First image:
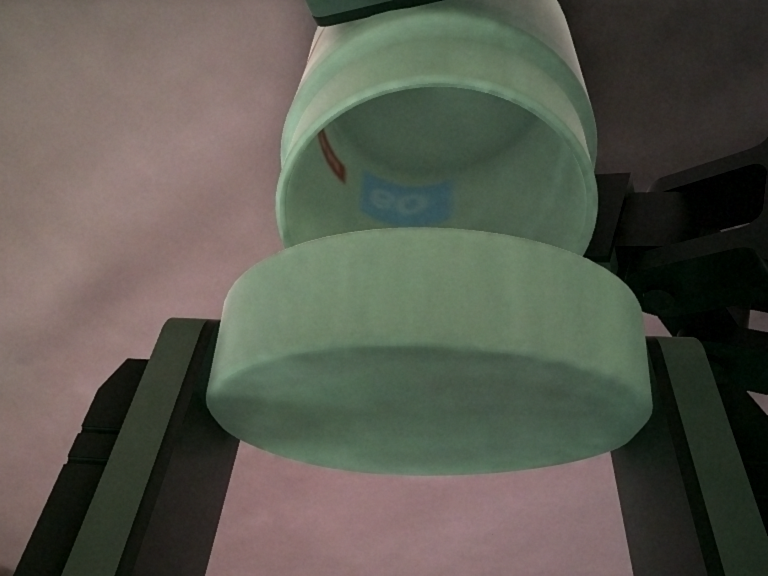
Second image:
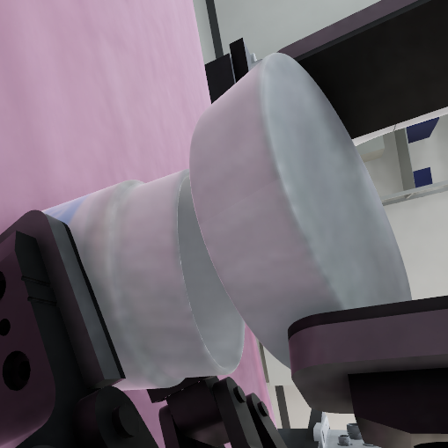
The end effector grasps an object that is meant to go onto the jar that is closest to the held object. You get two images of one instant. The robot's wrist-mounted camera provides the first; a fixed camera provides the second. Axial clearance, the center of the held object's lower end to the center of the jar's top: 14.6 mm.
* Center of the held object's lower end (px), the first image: (428, 332)
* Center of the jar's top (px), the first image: (434, 227)
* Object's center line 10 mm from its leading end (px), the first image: (427, 403)
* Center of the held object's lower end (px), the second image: (278, 237)
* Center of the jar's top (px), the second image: (216, 271)
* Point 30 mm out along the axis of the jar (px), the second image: (372, 239)
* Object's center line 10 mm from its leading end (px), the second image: (331, 213)
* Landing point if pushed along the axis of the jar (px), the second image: (206, 254)
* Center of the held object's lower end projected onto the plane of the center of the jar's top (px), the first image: (431, 260)

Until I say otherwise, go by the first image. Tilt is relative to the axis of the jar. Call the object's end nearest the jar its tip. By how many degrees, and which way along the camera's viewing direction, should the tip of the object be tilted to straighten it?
19° away from the camera

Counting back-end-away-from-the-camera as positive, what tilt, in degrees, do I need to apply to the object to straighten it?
-19 degrees

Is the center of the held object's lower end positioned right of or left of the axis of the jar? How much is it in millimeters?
Left, 0.4 mm

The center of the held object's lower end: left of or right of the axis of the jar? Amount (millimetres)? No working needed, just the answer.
Left, 0.4 mm

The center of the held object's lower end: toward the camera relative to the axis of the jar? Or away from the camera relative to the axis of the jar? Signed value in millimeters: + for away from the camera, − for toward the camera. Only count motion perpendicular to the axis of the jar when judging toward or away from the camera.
6.5

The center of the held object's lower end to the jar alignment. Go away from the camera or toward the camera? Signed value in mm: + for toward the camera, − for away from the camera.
6.5

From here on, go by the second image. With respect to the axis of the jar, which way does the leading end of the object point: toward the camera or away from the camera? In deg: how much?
Away, 15 degrees

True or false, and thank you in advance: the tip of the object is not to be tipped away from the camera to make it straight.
True
